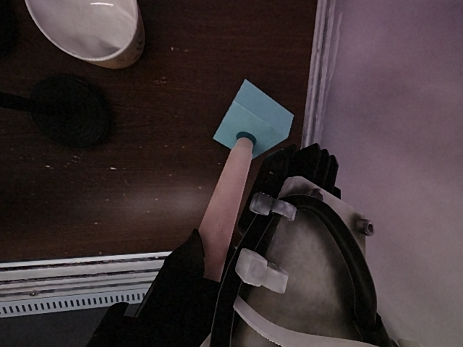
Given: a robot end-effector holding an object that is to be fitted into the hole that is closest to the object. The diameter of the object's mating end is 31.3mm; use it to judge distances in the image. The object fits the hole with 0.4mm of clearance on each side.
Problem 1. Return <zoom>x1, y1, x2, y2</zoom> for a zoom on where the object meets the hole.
<zoom>160, 120, 280, 240</zoom>
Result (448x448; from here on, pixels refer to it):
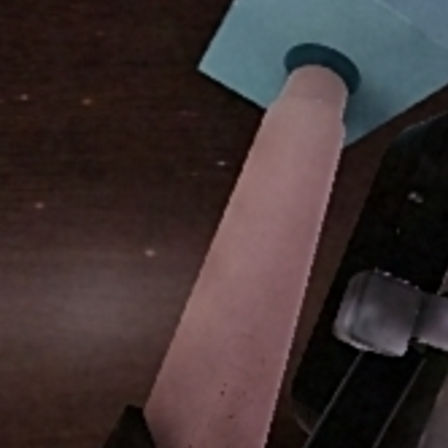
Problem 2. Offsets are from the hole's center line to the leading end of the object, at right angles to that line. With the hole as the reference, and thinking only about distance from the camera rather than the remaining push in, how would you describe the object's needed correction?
Closer to the camera
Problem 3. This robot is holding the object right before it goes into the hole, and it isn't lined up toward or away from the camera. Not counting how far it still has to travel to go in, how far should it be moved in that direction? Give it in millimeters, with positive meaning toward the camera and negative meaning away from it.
+3.4 mm
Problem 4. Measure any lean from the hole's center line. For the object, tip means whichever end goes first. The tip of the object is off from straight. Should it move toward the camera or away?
toward
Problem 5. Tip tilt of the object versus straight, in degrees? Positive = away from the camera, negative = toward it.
+10°
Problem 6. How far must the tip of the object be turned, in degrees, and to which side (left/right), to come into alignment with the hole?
3 degrees, right
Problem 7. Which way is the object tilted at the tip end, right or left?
Left
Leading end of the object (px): (317, 87)
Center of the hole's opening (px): (321, 72)
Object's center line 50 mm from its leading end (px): (284, 187)
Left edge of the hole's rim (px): (284, 57)
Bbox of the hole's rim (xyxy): [284, 43, 360, 98]
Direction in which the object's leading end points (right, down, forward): [0.28, -0.81, 0.51]
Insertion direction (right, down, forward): [0.36, -0.86, 0.36]
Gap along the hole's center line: 5.1 mm
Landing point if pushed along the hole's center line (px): (321, 77)
